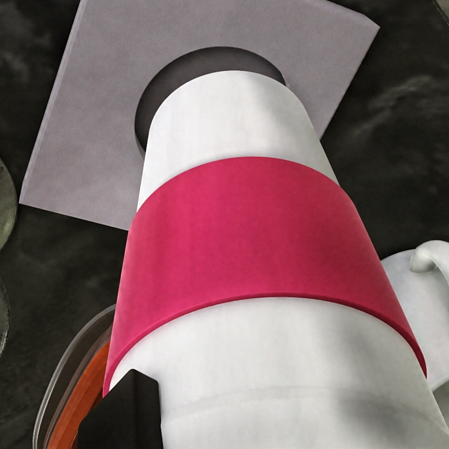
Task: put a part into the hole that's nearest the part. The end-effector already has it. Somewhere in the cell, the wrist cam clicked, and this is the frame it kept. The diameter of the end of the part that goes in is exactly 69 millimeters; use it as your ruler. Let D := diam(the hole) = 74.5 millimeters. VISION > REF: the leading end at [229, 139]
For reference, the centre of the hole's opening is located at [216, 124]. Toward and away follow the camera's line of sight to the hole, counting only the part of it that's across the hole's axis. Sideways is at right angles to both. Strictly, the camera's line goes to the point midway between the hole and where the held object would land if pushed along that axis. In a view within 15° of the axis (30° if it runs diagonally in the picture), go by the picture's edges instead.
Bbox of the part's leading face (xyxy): [149, 69, 309, 199]
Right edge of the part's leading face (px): [307, 115]
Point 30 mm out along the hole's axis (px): [227, 155]
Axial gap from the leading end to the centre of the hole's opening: 24.8 mm
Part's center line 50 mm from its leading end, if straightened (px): [255, 203]
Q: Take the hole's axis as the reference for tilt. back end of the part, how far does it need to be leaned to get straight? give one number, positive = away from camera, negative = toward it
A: -6°
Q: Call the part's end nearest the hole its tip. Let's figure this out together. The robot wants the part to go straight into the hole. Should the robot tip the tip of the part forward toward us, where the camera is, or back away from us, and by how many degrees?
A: Back away from us, 6 degrees.
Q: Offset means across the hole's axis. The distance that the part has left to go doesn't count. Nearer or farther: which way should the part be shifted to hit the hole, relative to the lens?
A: Farther
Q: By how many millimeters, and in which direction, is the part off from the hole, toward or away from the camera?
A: 4.2 mm toward the camera
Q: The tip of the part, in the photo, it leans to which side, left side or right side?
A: right
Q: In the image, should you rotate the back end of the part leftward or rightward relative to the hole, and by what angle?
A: Rightward, 8°
